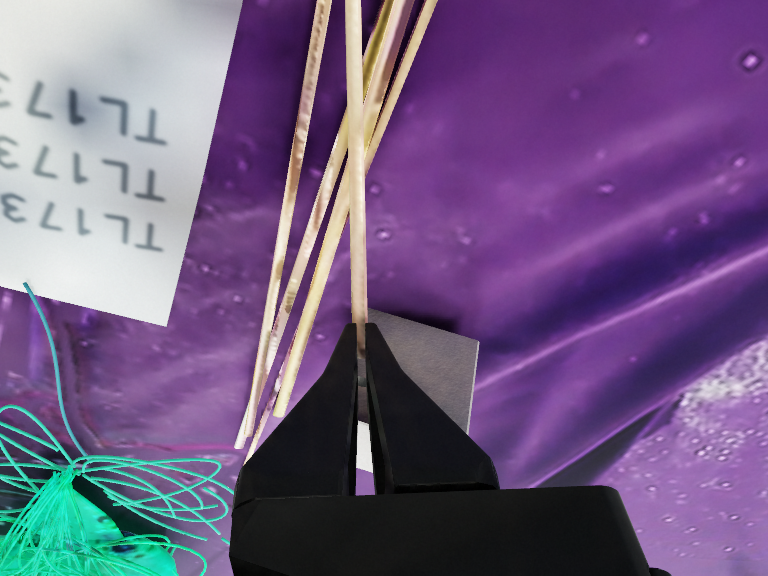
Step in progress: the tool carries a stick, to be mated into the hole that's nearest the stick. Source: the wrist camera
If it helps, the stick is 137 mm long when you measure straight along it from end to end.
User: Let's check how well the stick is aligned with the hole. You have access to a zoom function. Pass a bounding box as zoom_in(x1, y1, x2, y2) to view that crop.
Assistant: zoom_in(290, 230, 450, 390)
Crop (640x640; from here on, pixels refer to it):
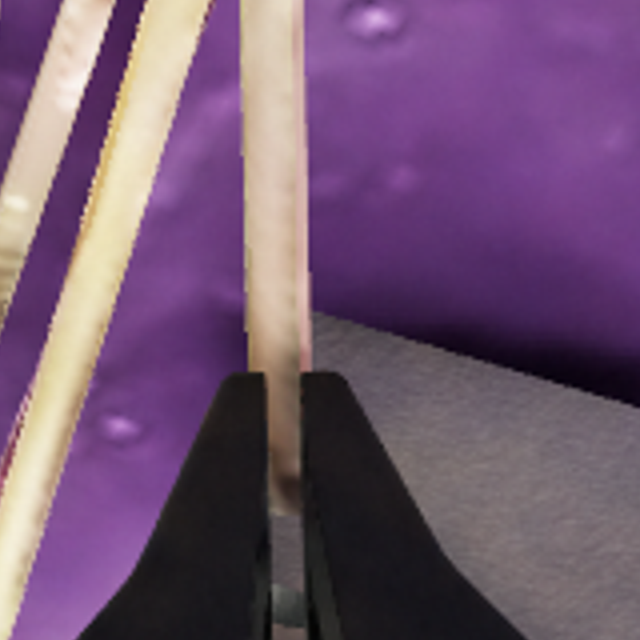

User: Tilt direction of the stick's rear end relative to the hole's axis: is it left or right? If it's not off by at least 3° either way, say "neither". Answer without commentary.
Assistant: left

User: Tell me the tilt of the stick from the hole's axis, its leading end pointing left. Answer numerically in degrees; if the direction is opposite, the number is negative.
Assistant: -11

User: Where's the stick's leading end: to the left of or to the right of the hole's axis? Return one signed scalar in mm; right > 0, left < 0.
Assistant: -2

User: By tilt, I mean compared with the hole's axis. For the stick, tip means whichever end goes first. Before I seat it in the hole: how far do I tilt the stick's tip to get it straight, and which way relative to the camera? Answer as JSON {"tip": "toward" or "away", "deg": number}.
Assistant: {"tip": "away", "deg": 2}

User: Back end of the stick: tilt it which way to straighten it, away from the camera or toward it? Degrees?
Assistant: Toward the camera, 2°
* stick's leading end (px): [282, 503]
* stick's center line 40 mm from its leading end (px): [272, 75]
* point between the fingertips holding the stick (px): [283, 431]
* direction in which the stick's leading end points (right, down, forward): [-0.01, 0.82, 0.57]
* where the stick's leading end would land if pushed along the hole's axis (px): [258, 600]
